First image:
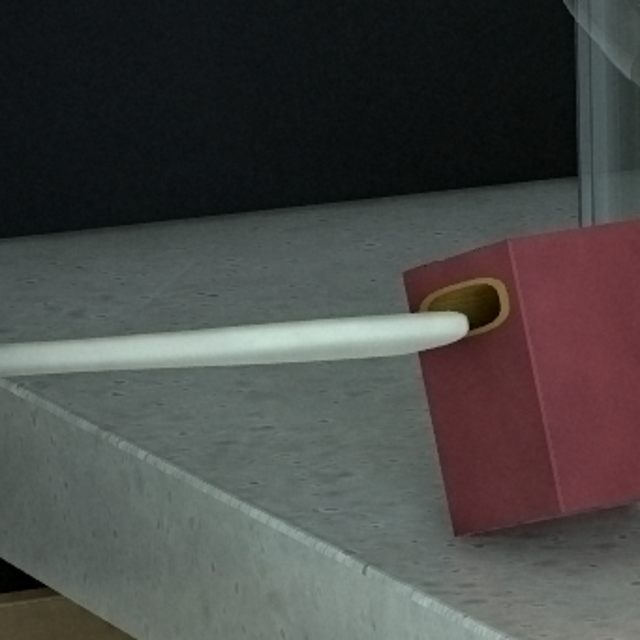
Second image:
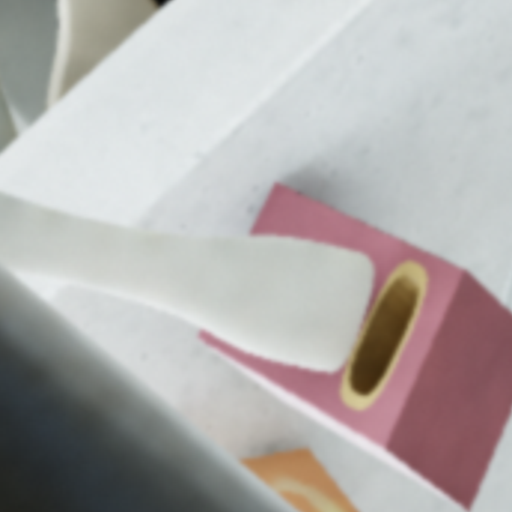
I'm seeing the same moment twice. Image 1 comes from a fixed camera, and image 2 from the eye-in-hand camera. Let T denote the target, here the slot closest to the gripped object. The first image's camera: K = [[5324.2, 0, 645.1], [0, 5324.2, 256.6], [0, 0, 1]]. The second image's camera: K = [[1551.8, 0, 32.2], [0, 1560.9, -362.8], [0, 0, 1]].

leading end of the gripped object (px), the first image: (432, 332)
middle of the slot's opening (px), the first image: (463, 309)
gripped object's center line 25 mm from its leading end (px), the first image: (331, 339)
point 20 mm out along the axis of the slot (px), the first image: (367, 325)
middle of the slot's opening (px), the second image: (384, 334)
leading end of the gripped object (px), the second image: (354, 313)
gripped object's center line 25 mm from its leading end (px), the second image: (284, 298)
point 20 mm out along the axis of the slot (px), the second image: (336, 294)
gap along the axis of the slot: 7.4 mm
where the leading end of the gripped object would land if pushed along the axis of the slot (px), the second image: (371, 328)
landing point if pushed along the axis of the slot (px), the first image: (467, 327)
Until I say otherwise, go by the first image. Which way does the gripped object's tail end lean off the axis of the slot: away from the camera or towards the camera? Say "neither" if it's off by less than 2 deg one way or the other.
towards
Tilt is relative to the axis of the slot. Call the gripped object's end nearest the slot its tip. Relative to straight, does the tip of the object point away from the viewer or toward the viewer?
away
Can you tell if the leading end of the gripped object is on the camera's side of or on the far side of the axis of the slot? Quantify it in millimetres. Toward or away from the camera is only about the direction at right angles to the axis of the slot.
0.3 mm to the camera's side
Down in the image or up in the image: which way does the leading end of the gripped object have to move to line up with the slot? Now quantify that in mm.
3.1 mm up
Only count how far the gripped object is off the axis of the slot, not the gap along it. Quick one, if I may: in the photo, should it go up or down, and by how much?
Up, 3.1 mm
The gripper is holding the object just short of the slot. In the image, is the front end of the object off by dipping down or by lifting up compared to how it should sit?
down
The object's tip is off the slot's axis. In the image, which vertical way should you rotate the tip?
Up
